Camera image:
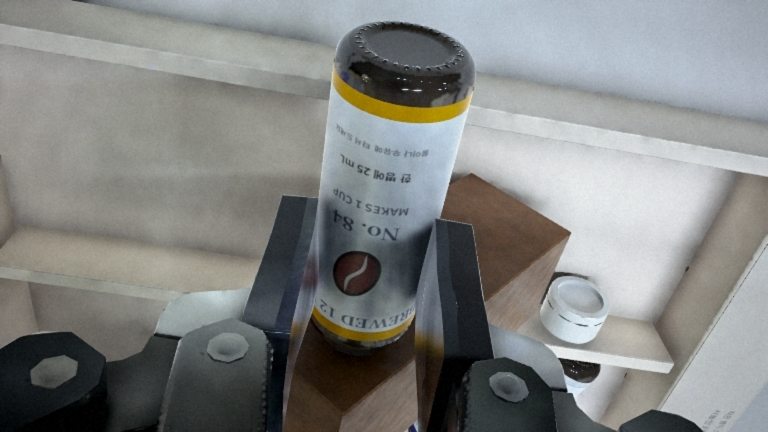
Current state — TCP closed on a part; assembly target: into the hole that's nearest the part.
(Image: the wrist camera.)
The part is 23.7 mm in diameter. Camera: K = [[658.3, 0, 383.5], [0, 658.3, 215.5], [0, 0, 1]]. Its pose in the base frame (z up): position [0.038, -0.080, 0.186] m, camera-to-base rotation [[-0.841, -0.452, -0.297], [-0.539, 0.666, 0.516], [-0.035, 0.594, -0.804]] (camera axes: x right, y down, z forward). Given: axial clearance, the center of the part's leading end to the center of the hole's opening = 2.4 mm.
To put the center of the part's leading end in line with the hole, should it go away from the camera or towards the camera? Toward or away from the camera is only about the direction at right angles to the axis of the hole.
away
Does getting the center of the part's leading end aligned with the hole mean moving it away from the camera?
yes
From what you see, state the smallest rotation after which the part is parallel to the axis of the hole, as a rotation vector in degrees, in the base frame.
[2, 1, -2]
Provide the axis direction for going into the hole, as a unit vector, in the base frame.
[-0.38, 0.93, 0.00]
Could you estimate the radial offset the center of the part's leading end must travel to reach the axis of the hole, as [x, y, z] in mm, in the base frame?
[0.0, 0.0, -7.9]
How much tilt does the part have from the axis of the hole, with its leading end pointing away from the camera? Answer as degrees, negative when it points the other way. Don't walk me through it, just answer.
2
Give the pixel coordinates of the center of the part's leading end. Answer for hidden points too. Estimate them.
[357, 327]
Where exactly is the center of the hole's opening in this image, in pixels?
[357, 310]
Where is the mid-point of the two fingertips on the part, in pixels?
[373, 252]
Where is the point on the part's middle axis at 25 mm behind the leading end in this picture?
[372, 246]
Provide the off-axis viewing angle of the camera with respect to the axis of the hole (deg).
45
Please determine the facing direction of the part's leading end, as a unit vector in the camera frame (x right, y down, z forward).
[-0.15, 0.77, 0.62]
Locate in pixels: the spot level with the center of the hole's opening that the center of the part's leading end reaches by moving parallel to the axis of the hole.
[355, 335]
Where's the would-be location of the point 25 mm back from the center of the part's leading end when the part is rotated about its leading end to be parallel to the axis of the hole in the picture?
[376, 243]
